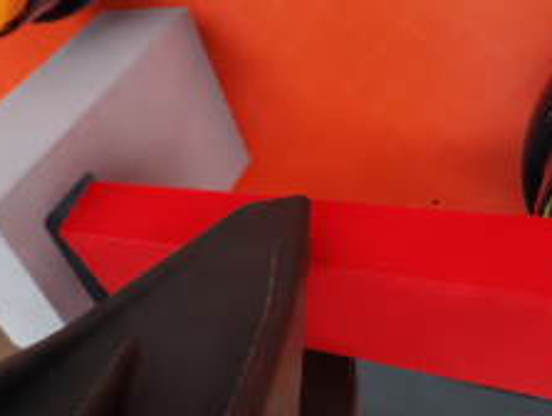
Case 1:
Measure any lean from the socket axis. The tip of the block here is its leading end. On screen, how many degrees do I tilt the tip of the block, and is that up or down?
3°, up

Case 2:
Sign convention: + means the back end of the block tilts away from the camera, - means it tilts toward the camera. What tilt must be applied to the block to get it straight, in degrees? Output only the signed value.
-2

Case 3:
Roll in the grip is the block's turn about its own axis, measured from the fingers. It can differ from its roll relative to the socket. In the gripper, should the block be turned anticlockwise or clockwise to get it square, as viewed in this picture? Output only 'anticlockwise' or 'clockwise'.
clockwise

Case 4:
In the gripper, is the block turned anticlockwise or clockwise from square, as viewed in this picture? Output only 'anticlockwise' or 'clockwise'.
anticlockwise

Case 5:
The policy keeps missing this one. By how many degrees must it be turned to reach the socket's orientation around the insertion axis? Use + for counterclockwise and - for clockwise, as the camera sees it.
-6°

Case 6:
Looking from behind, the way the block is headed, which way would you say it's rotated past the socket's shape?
Counterclockwise.
